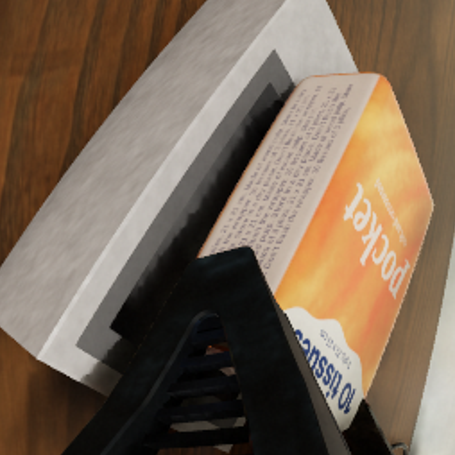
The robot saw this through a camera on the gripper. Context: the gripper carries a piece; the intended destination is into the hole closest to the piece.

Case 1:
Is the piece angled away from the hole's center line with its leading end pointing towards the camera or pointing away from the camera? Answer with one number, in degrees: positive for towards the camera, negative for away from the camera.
+1
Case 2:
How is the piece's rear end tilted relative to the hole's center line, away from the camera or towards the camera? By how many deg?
Away, 1 deg
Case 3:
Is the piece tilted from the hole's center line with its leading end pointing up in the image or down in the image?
Down
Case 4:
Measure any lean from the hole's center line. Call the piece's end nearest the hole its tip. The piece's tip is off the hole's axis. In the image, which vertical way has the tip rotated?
Down
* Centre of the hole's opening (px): (249, 253)
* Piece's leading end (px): (279, 247)
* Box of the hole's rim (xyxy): [107, 81, 341, 407]
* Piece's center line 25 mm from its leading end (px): (366, 262)
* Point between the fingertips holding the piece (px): (280, 322)
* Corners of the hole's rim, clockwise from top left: (269, 81), (341, 204), (232, 407), (107, 328)
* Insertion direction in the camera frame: [-0.78, -0.19, 0.59]
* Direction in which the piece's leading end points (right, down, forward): [-0.81, -0.13, 0.58]
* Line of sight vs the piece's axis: 55 deg
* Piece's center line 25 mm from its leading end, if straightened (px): (363, 269)
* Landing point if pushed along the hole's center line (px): (251, 240)
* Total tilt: 4 deg
